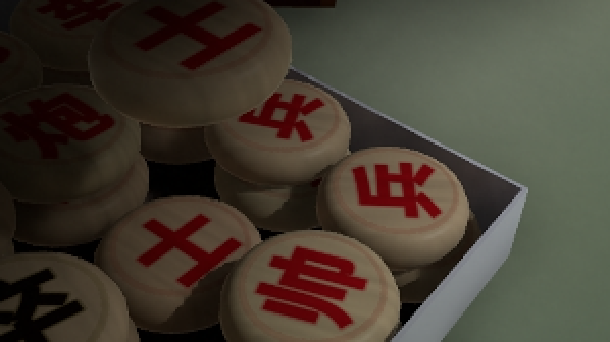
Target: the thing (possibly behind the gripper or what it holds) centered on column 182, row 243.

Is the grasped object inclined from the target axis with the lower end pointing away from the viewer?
Yes
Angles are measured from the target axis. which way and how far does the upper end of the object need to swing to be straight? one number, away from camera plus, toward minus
+2°
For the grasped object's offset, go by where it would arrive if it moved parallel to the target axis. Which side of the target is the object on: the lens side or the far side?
the lens side
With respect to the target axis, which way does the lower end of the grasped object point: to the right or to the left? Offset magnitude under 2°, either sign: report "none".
Right
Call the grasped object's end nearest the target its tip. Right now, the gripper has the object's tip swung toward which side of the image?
Right
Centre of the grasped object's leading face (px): [196, 76]
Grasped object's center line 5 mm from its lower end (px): [192, 47]
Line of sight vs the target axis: 45°
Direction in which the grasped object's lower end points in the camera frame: [-0.08, 0.81, 0.58]
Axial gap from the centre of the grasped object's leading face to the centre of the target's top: 35.1 mm
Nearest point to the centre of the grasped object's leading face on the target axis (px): [186, 66]
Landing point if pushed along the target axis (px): [190, 252]
